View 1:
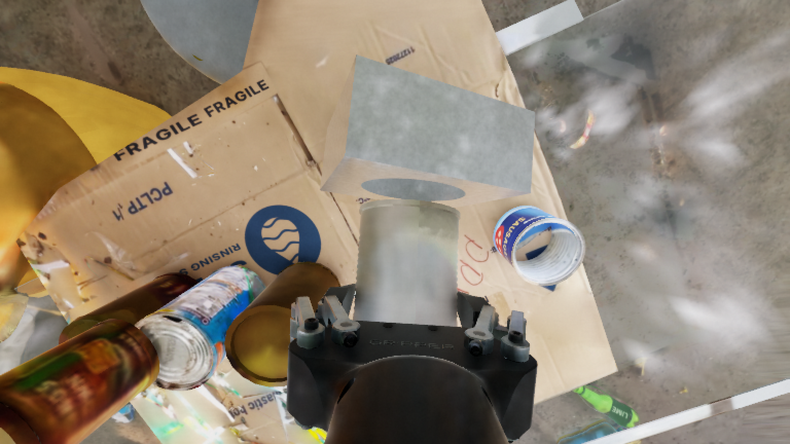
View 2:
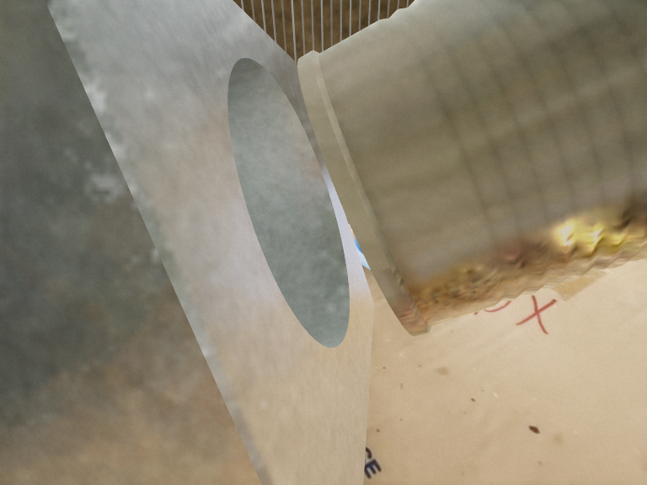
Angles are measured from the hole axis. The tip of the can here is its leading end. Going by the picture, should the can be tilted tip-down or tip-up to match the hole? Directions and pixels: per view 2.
tip-up
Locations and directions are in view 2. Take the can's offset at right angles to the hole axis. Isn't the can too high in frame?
No
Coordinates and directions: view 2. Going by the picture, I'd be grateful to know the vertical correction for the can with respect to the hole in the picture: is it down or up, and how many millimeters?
Up, 3.1 mm
